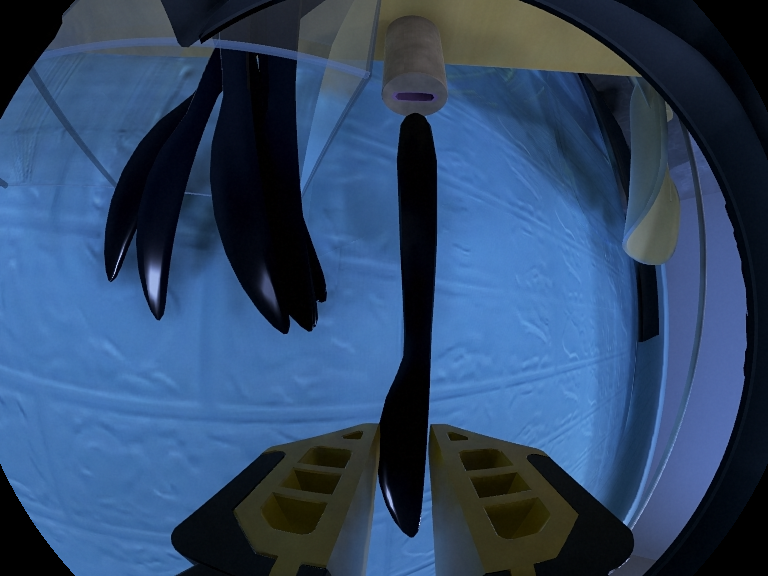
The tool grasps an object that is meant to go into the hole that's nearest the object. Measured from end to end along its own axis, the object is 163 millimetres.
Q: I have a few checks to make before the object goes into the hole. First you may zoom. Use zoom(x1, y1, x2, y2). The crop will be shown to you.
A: zoom(290, 30, 520, 260)
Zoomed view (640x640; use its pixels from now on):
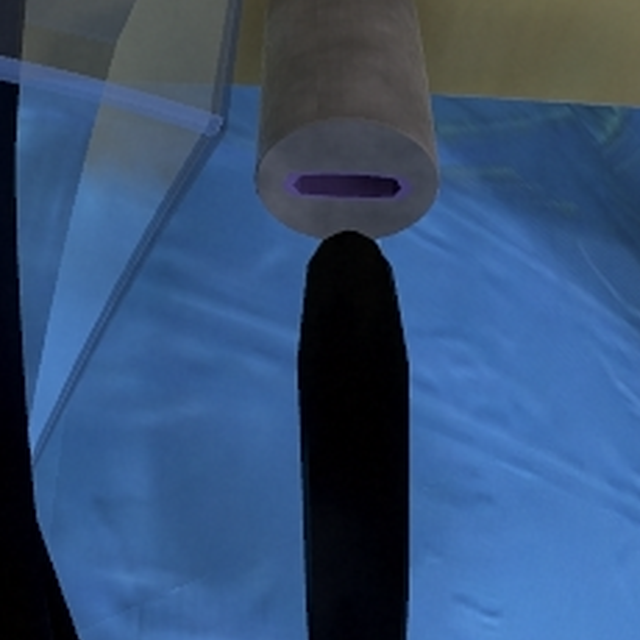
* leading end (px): (349, 236)
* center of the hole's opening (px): (347, 185)
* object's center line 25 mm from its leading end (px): (350, 395)
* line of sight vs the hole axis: 45 deg
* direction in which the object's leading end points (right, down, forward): [0.04, -1.00, 0.06]
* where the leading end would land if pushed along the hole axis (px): (347, 160)
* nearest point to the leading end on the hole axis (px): (349, 261)
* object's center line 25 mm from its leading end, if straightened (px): (352, 388)

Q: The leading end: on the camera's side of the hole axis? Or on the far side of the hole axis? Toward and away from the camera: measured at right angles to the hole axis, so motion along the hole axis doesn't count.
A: camera's side

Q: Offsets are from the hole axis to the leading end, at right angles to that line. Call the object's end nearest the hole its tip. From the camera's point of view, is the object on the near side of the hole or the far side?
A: The near side.

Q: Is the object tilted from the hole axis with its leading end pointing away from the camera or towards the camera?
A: towards

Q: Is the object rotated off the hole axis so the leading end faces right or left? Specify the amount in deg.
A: 1 deg right
